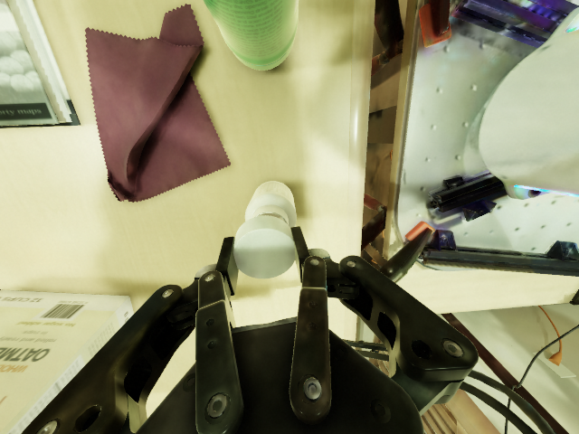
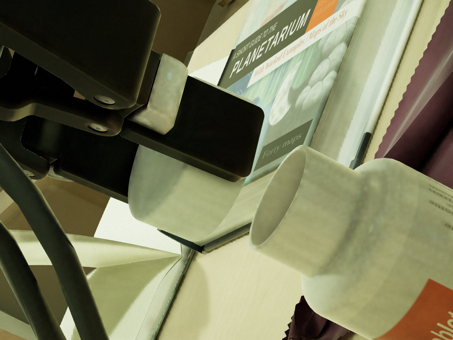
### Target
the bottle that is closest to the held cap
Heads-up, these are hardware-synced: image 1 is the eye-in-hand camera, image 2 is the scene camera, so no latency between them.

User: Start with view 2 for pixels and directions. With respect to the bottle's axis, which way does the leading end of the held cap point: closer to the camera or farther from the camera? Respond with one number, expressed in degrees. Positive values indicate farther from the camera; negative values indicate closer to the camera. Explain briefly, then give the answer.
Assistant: Leading end at (219, 169)
10 mm back along its center line: (188, 157)
If it were straight, that would be at (188, 154)
The difference has a component of 1.0 px closer to the camera
At about 0.72 px/mm, that's 1.0 / 0.72 = 1.4 mm
Its rear end leans asin(1.4 / 10) = 8° that way, so its leading end points farther from the camera
=> 8

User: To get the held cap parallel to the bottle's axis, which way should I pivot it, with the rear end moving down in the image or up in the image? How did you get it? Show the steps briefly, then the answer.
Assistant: Leading end at (219, 169)
10 mm back along its center line: (188, 157)
If it were straight, that would be at (188, 154)
The difference has a component of 2.7 px down in the image
At about 3.49 px/mm, that's 2.7 / 3.49 = 0.8 mm
Its rear end leans asin(0.8 / 10) = 5° that way, so its leading end points up in the image
=> Up

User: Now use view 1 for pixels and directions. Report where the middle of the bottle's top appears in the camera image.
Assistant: (269, 230)

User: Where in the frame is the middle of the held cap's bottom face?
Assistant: (264, 240)

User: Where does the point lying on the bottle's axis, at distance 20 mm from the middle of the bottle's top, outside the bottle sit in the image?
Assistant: (267, 241)

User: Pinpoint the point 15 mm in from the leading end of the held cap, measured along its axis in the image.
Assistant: (265, 252)

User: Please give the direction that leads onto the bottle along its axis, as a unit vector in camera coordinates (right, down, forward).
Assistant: [-0.03, -0.37, 0.93]

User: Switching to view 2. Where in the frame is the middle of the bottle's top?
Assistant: (277, 196)

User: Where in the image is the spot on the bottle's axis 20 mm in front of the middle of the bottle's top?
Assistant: (217, 166)

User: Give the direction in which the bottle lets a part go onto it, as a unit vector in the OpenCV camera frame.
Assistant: [0.87, 0.44, 0.23]

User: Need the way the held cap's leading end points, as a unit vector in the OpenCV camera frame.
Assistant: [0.86, 0.35, 0.36]

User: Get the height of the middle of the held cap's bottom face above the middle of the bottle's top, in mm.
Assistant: 18.7 mm

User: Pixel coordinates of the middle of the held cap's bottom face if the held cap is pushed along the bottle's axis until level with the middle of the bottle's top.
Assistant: (275, 198)

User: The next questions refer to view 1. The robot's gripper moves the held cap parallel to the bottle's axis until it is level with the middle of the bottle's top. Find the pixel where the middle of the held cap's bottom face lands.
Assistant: (266, 230)

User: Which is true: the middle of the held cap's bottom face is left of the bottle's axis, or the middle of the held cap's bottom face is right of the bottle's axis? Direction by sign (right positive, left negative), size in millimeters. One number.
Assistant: -2.1

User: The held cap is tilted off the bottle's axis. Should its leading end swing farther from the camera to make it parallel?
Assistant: Yes
